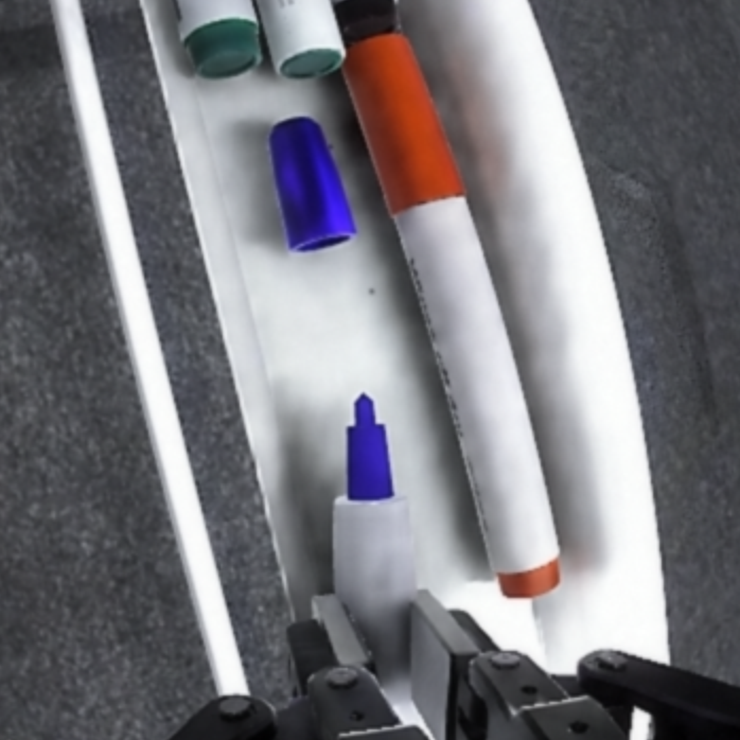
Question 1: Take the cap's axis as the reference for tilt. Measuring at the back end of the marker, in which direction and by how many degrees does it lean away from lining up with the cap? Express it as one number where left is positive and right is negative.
+8.6°
